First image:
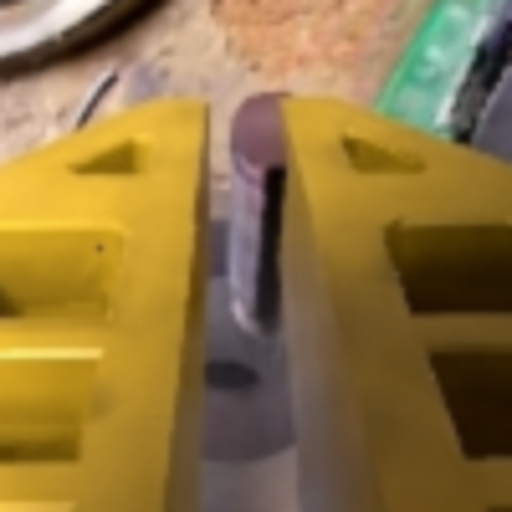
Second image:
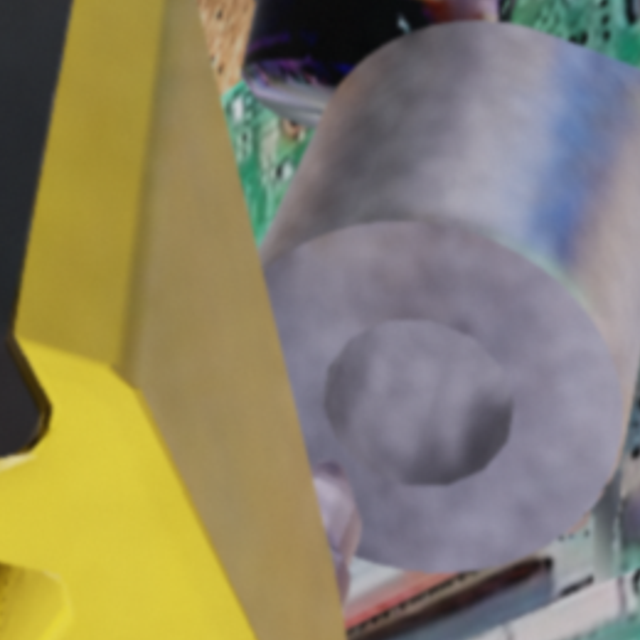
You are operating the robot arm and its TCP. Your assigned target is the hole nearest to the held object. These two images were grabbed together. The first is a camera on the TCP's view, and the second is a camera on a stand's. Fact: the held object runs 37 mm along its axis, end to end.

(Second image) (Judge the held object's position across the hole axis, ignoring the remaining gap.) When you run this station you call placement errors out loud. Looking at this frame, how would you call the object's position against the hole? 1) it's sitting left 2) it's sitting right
1

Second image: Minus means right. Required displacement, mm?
-3.7 mm

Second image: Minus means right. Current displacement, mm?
3.7 mm

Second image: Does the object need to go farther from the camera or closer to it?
Closer to the camera, by 2.2 mm.
